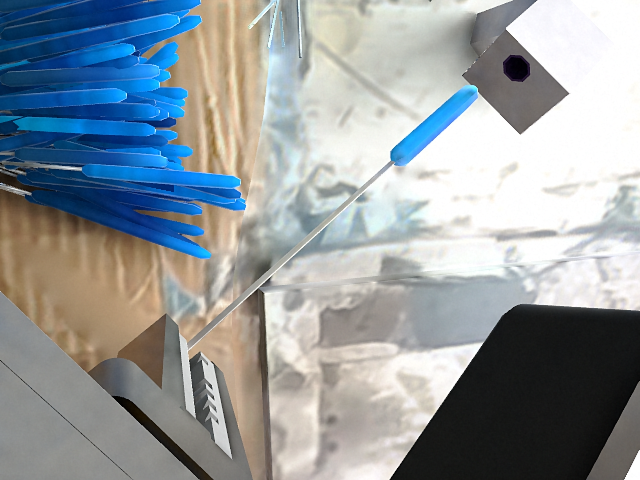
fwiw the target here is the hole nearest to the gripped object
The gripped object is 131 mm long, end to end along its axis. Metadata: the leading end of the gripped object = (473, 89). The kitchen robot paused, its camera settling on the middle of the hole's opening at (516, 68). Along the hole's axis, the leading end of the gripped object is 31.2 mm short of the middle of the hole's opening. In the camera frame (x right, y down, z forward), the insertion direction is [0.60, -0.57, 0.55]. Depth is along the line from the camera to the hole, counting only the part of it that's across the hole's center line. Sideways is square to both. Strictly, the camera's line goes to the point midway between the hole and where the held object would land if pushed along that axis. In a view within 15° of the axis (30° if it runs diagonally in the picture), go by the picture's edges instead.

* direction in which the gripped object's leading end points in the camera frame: [0.61, -0.56, 0.56]
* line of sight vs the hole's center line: 35°
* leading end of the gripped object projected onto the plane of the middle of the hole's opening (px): (518, 48)
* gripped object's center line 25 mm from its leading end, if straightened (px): (431, 128)

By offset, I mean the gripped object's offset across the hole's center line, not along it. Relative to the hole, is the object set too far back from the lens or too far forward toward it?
Too far forward toward the lens, 5.7 mm.

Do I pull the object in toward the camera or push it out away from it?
Push it out away from the camera, 5.7 mm.

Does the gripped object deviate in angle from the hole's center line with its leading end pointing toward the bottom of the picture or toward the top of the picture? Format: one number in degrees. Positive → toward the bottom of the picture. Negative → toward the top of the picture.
1
